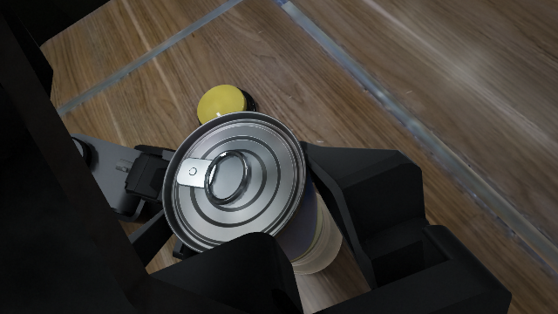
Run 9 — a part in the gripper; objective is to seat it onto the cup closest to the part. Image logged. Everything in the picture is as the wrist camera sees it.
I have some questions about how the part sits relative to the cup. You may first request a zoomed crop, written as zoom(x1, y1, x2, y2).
zoom(210, 140, 360, 290)
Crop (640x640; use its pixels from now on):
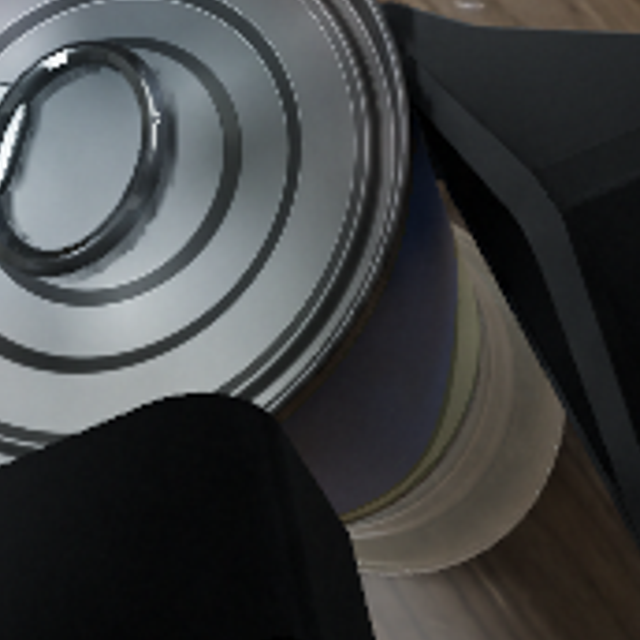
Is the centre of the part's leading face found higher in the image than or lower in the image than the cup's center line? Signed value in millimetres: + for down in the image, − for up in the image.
-1.7
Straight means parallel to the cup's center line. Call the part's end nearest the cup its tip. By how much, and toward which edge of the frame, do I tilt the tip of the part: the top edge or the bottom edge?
4.5° toward the top edge
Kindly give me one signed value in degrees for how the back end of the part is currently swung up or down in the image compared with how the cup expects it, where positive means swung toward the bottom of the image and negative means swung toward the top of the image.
-4.5°
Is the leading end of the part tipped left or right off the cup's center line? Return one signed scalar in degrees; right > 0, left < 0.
1.3
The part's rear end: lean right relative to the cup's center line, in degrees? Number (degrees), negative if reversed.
-1.3
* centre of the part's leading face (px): (305, 339)
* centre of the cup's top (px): (324, 352)
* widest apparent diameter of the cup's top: 323 px
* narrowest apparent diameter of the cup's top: 303 px
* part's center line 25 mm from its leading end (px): (272, 310)
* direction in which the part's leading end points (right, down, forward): [0.23, 0.41, 0.88]
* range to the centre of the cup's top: 20.9 cm
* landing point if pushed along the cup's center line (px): (313, 343)
